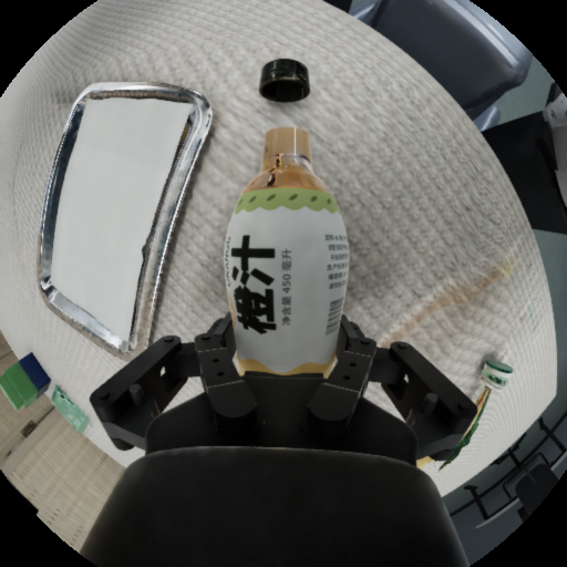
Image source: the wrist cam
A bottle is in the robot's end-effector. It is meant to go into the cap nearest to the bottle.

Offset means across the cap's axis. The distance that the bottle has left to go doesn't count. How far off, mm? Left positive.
-1.7 mm
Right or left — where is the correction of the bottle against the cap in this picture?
Left
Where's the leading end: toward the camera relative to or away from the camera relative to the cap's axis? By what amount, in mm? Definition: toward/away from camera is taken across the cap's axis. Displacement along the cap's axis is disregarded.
2.1 mm toward
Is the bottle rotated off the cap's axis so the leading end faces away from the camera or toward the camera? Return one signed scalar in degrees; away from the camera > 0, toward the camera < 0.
4
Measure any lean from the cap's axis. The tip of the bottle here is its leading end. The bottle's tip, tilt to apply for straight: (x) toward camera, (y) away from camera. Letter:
x
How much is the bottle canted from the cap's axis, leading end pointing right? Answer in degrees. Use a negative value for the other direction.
-1
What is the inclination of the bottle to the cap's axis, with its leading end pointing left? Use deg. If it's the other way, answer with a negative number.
1
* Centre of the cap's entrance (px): [284, 91]
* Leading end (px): [286, 136]
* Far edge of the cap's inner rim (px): [284, 102]
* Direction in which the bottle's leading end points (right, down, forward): [0.00, -0.98, -0.19]
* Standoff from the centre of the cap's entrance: 33.5 mm
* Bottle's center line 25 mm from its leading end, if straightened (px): [286, 176]
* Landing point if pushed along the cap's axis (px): [287, 90]
